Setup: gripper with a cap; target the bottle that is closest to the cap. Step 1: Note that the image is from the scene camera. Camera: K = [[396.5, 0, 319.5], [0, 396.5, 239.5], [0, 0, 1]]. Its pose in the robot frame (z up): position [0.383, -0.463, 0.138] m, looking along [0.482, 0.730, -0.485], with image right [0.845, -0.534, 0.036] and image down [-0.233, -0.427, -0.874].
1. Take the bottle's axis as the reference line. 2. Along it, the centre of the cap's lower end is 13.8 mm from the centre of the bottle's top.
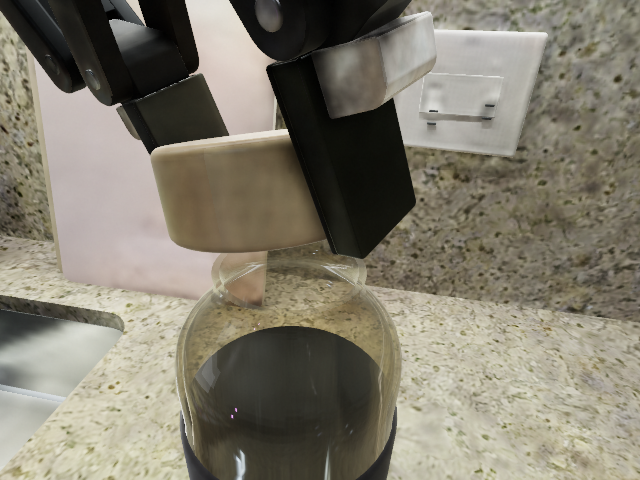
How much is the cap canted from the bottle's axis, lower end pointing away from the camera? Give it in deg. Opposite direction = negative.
-12

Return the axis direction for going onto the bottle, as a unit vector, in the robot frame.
[0.00, 0.00, -1.00]

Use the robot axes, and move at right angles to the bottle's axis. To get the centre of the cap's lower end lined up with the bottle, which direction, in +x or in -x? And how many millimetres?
3.6 mm +x

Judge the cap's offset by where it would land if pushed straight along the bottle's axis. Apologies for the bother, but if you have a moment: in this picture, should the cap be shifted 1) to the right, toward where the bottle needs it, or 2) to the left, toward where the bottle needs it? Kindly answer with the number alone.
1

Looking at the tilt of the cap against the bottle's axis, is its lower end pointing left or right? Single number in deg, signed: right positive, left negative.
7

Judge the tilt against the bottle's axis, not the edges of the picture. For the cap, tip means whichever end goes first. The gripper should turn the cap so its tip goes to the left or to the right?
So the tip goes to the left.

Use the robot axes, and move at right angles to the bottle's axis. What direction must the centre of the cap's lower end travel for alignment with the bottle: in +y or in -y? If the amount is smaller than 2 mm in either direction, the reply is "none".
none
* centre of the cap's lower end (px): (276, 221)
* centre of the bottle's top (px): (290, 265)
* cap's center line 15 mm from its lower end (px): (266, 160)
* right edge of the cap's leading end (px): (375, 208)
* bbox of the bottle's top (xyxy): [210, 230, 367, 315]
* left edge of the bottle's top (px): (211, 267)
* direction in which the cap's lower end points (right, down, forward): [0.11, 0.95, 0.30]
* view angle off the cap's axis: 76 degrees
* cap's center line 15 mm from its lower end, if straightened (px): (274, 163)
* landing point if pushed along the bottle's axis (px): (277, 268)
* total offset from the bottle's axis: 3.7 mm
